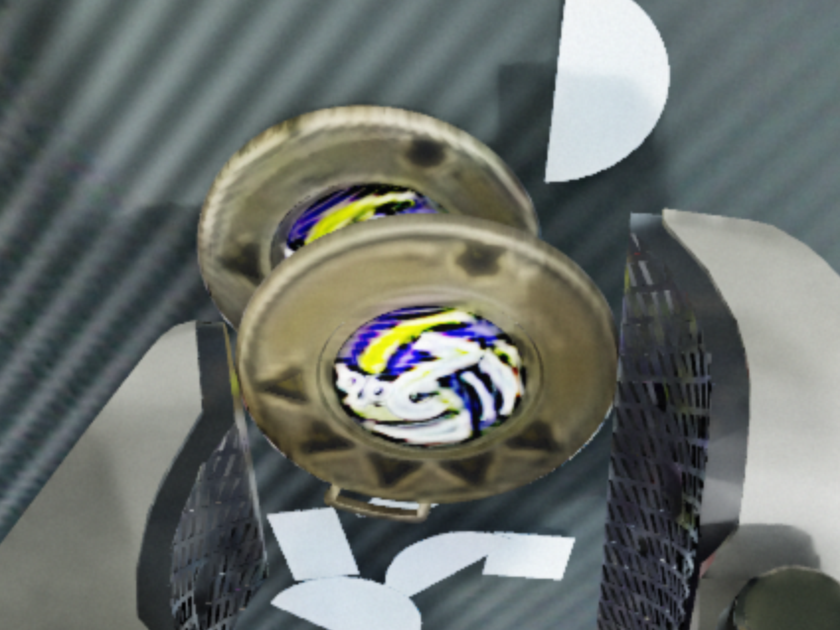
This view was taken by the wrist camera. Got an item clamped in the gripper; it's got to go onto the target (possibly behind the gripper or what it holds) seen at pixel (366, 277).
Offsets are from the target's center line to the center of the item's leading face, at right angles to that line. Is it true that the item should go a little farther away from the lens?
Yes
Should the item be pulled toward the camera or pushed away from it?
pushed
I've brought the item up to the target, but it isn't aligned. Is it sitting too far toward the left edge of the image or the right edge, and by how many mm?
The right edge, 6.2 mm
